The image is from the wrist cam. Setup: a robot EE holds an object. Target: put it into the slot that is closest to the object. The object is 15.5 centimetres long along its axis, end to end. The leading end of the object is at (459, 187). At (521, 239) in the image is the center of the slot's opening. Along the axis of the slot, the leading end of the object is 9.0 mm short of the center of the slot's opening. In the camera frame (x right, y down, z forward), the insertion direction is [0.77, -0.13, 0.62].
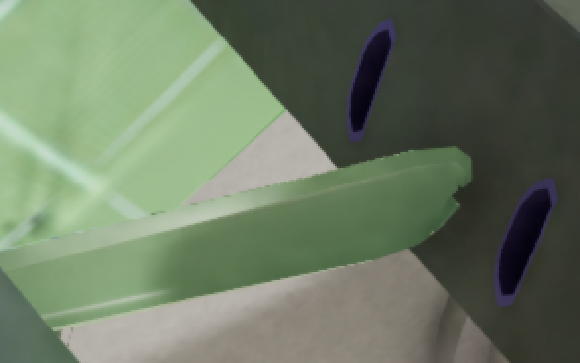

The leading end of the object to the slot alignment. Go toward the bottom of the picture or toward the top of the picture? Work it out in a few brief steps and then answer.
Leading end at (459, 187), slot at (521, 239)
Gap along the axis ≈ 9.0 mm
Pushed straight in, it lands at (516, 179)
Its miss has a component of 60.4 px toward the top of the picture
Scale that way ≈ 8.38 px/mm
Offset = 60.4 / 8.38 = 7.2 mm
Answer: down
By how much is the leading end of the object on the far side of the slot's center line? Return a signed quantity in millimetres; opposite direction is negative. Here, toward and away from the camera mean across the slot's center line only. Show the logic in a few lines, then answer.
Leading end at (459, 187), slot at (521, 239)
Gap along the axis ≈ 9.0 mm
Pushed straight in, it lands at (516, 179)
Its miss has a component of 5.2 px nearer to the camera
Scale that way ≈ 5.54 px/mm
Offset = 5.2 / 5.54 = 0.9 mm
Answer: -0.9
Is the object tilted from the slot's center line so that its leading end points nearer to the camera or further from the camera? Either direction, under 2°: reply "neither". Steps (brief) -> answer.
Leading end at (459, 187)
50 mm back along its center line: (113, 268)
If it were straight, that would be at (54, 245)
The difference has a component of 44.3 px nearer to the camera
At about 4.71 px/mm, that's 44.3 / 4.71 = 9.4 mm
Its back end leans asin(9.4 / 50) = 11° that way, so its leading end points further from the camera
Answer: further
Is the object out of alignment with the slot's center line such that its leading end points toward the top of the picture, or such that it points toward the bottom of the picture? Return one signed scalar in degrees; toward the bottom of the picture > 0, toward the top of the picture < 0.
-4
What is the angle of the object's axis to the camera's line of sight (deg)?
40
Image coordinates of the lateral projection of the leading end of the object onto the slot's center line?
(463, 249)
